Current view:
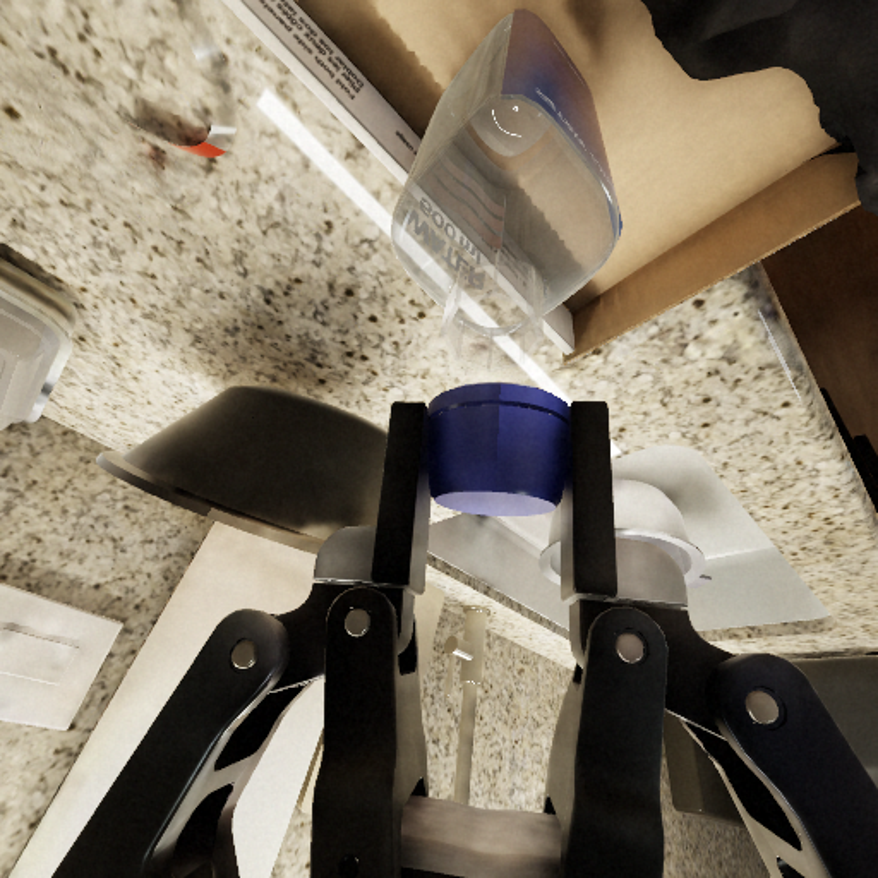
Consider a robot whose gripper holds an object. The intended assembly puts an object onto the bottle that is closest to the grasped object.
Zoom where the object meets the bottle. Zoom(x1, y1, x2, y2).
zoom(360, 180, 670, 490)
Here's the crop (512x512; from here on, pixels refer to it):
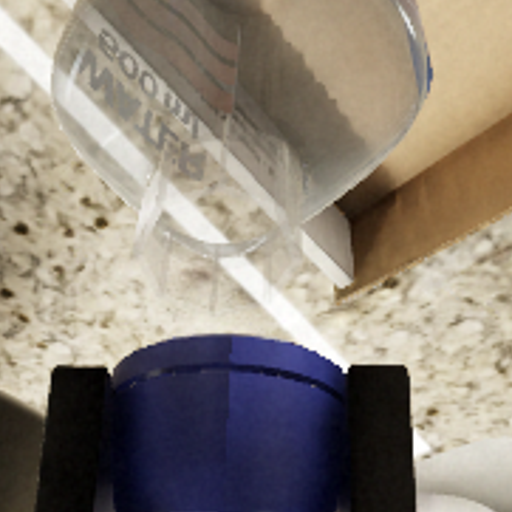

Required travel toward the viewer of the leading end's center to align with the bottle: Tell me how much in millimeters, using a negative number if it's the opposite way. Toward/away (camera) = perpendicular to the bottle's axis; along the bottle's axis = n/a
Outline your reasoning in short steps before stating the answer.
Leading end at [227, 379], bottle at [215, 256]
Gap along the axis ≈ 24.1 mm
Pushed straight on, it lands at [235, 264]
Its miss has a component of 6.0 px away from the viewer
Scale that way ≈ 5.13 px/mm
Offset = 6.0 / 5.13 = 1.2 mm
=> 1.2

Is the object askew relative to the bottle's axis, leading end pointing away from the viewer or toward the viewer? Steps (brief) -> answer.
Leading end at [227, 379]
10 mm back along its center line: [223, 450]
If it were straight, that would be at [223, 438]
The difference has a component of 15.3 px away from the viewer
At about 4.67 px/mm, that's 15.3 / 4.67 = 3.3 mm
Its tail end leans asin(3.3 / 10) = 19° that way, so its leading end points toward the viewer
=> Toward

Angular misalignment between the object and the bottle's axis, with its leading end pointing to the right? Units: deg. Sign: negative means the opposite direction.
-2

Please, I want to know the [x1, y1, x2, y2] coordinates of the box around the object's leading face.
[111, 327, 348, 419]

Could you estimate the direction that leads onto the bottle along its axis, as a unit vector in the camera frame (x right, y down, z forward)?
[0.13, -0.78, 0.61]

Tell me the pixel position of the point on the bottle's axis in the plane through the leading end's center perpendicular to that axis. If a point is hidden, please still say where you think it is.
[204, 372]
